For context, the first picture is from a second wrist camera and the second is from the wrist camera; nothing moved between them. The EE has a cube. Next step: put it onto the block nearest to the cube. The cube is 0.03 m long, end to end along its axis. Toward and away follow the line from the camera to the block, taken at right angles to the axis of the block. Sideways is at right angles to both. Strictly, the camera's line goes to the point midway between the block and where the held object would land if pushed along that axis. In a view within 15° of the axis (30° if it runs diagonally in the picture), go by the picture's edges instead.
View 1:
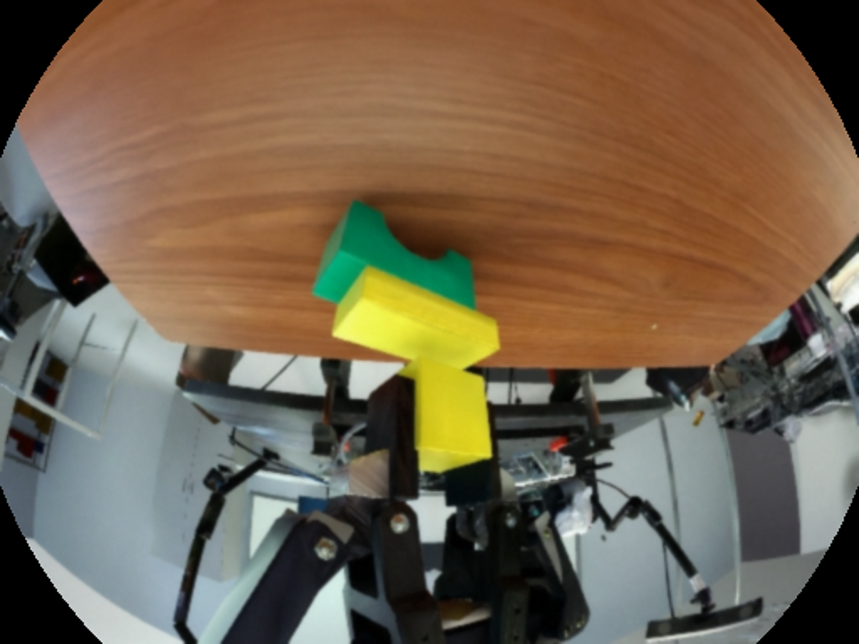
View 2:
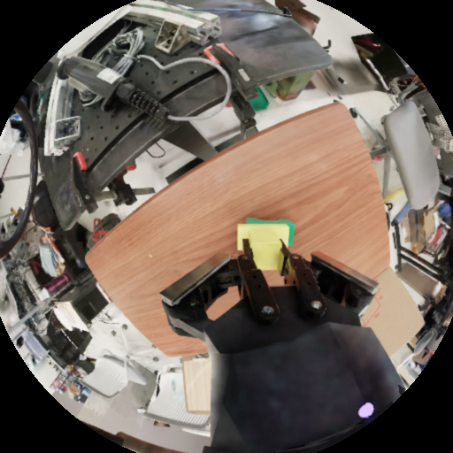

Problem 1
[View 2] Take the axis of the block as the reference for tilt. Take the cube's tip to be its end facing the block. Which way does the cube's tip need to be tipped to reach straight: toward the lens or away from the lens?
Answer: Away from the lens, by 5°.
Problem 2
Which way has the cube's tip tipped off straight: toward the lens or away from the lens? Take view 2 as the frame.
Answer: Toward the lens, by 5°.
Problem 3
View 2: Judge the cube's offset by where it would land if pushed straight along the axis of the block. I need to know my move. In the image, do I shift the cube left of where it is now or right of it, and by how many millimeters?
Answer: Right of it, 5.0 mm
